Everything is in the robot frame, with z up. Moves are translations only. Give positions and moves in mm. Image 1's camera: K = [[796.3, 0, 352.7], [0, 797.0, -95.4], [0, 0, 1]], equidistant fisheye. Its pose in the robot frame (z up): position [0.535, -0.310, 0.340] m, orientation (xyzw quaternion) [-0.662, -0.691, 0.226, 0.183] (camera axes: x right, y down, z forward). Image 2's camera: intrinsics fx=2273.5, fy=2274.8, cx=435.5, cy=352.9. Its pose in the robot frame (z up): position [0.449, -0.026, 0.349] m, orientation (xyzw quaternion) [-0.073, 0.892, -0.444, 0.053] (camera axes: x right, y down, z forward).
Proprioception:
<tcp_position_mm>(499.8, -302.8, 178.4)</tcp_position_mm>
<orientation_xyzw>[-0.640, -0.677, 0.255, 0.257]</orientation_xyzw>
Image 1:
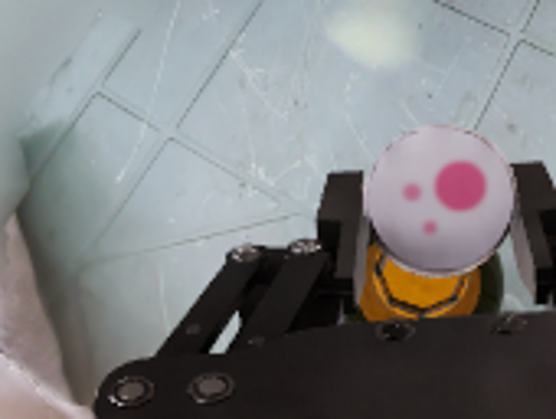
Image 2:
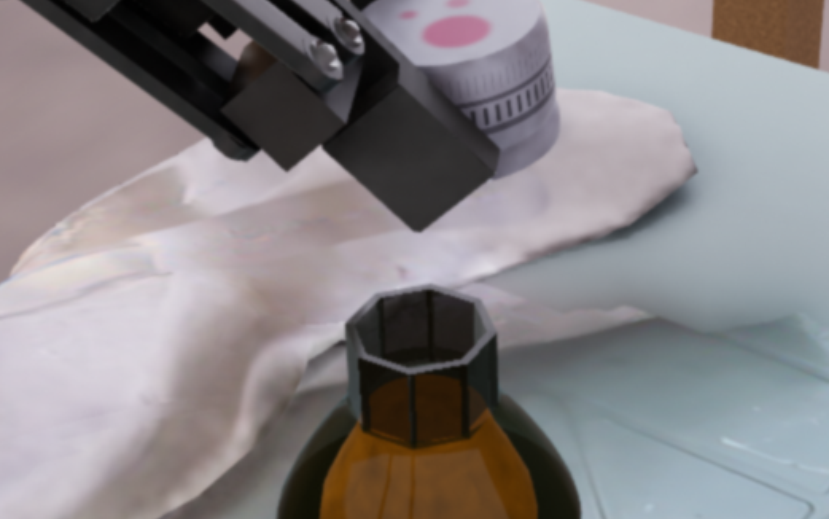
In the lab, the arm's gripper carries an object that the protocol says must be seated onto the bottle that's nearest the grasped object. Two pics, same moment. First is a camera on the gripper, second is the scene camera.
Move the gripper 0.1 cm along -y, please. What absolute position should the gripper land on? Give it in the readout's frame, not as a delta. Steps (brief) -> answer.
Now at (499.8, -302.8, 178.4)
Move by (0.0, -1.0, 0.0)
x: 499.8 + 0.0 = 499.8
y: -302.8 - 1.0 = -303.8
z: 178.4 + 0.0 = 178.4
Answer: (499.8, -303.8, 178.4)
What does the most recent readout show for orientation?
[-0.640, -0.677, 0.255, 0.257]
